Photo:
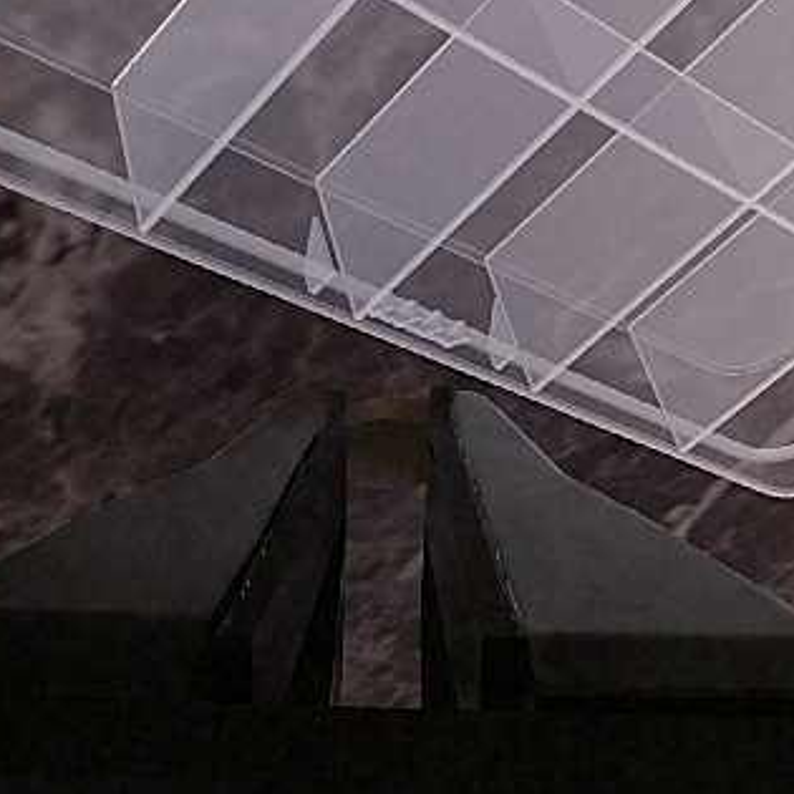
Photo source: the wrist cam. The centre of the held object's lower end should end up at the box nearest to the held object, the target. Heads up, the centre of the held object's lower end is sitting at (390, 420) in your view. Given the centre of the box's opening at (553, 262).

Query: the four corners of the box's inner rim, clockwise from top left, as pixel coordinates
(360, 320), (579, 109), (744, 204), (532, 390)
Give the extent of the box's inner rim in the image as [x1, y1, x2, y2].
[360, 109, 744, 390]
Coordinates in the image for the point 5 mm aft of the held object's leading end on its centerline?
(389, 461)
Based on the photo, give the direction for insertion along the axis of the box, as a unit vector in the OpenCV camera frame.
[-0.25, -0.74, 0.62]
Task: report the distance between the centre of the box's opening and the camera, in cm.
16.5 cm
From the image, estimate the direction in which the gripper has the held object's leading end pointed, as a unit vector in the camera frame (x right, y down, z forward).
[0.02, -0.78, 0.62]
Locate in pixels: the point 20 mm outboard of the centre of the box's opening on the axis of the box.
(620, 422)
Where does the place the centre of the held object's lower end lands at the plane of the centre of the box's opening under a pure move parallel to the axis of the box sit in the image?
(382, 395)
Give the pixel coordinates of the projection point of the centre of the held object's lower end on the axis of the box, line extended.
(564, 287)
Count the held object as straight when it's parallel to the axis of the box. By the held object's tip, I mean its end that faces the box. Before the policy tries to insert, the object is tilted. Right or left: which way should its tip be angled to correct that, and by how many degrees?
Left, 15.1 degrees
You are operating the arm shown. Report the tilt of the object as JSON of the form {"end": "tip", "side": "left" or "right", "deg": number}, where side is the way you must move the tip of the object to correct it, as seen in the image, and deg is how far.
{"end": "tip", "side": "left", "deg": 15.1}
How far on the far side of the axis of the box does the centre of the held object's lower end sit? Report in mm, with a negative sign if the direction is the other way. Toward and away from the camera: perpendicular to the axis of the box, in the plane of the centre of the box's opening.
10.5
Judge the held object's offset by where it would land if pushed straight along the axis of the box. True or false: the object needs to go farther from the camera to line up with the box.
False
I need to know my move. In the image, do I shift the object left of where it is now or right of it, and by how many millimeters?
Right of it, 20.3 mm
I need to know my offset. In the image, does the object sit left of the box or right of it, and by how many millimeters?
Left of it, 20.3 mm
